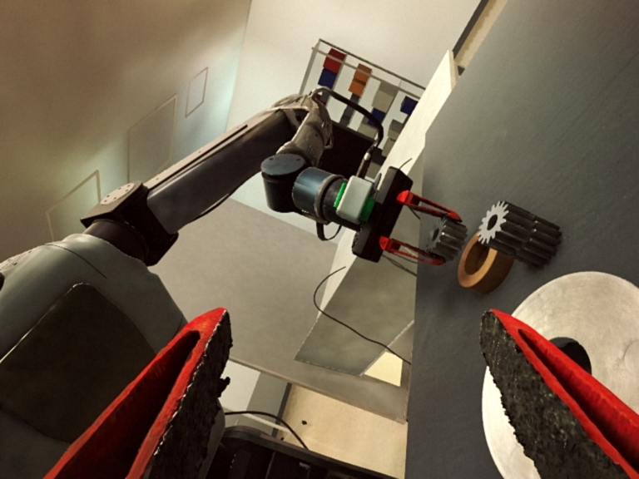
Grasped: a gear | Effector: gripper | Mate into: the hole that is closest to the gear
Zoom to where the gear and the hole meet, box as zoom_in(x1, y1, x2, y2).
zoom_in(410, 200, 510, 300)
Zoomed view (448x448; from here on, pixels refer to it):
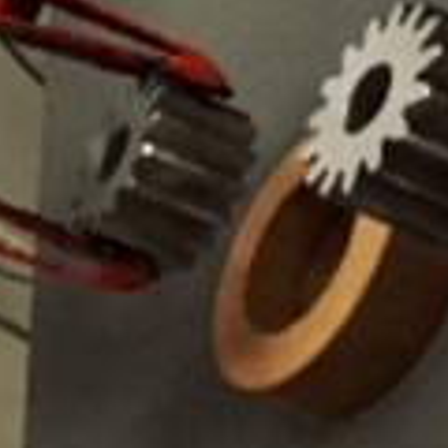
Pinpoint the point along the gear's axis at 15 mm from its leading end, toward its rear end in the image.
[152, 170]
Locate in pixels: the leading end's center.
[208, 194]
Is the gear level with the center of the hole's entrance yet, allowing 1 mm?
no
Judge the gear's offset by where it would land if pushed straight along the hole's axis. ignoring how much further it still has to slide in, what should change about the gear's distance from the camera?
make it closer
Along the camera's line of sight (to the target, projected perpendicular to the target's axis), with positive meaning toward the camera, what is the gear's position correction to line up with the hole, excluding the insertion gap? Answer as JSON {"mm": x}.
{"mm": 3}
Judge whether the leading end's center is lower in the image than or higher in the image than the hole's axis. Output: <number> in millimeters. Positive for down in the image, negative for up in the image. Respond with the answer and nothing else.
-3
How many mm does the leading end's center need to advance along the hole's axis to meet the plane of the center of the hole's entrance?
24 mm
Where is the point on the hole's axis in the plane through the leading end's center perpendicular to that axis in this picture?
[207, 209]
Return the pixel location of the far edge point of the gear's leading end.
[180, 181]
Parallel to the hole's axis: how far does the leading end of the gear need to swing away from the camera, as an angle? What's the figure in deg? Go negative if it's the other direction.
+1
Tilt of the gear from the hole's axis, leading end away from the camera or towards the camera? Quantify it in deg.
1° towards
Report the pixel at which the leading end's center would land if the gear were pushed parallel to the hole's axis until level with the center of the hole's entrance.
[299, 234]
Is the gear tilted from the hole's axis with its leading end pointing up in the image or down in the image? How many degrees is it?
1° up
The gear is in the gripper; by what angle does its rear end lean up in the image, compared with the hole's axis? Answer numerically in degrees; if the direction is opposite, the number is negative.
-1
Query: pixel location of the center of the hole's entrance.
[298, 249]
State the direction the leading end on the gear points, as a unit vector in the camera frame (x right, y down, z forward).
[0.92, 0.38, 0.05]
